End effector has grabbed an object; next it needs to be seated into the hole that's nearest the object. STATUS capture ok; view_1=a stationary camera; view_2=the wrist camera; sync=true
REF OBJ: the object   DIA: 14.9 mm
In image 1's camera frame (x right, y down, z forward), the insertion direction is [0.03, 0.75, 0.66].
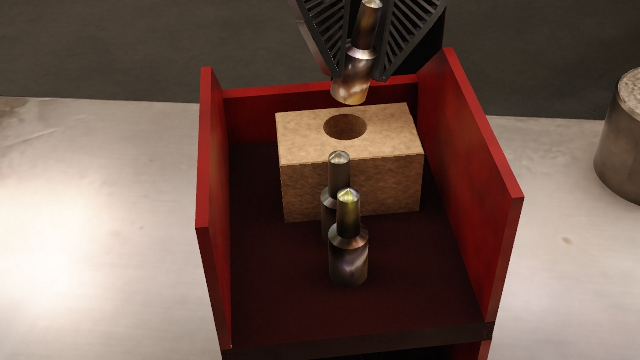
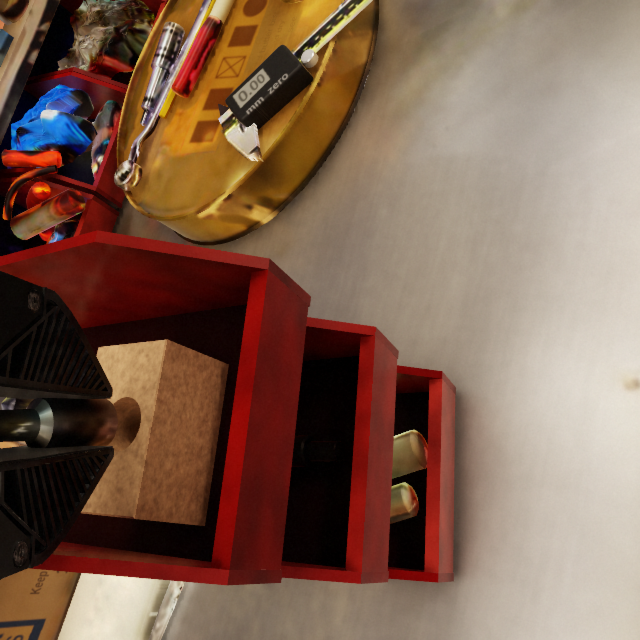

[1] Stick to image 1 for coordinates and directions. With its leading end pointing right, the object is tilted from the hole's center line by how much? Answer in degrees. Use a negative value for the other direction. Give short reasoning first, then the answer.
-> Leading end at (347,93)
30 mm back along its center line: (364,29)
If it were straight, that would be at (348,29)
The difference has a component of 17.0 px right
At about 2.61 px/mm, that's 17.0 / 2.61 = 6.5 mm
Its back end leans asin(6.5 / 30) = 13° that way, so its leading end points left
Answer: -13
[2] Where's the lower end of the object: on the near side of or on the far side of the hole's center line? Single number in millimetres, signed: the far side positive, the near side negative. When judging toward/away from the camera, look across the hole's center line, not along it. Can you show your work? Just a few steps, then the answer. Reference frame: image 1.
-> Image 1: leading end at (347,93), hole at (345,126)
Image 2: leading end at (101,422), hole at (121,424)
Let g be the gap along the axis, d the offset away from image 1's camera, and s the offset to the right in image 1
s ≈ 1.2 mm
In image 1 it looks 13.5 mm out along the axis: 0.8 g + 0.61 d = 13.5
In image 2 it looks 5.7 mm out along the axis: 0.78 g - 0.63 d - 0.02 s = 5.7
Solving: g = 12.2 mm, d = 6.1 mm
Answer: 6.1
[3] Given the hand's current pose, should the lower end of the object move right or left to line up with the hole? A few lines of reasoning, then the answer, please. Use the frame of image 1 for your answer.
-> Leading end at (347,93), hole at (345,126)
Gap along the axis ≈ 12.3 mm
Pushed straight in, it lands at (347,117)
Its miss has a component of 2.7 px right
Scale that way ≈ 2.38 px/mm
Offset = 2.7 / 2.38 = 1.1 mm
Answer: Left
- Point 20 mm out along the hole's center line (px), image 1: (345,86)
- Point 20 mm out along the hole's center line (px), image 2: (70,411)
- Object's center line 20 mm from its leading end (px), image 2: (43,424)
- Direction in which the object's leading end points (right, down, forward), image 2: [0.56, 0.10, 0.82]
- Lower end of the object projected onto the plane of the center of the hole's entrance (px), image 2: (132,430)
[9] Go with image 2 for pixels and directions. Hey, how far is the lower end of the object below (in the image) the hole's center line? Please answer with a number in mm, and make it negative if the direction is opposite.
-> 1.0
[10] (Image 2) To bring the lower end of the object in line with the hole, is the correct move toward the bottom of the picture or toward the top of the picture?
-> Up
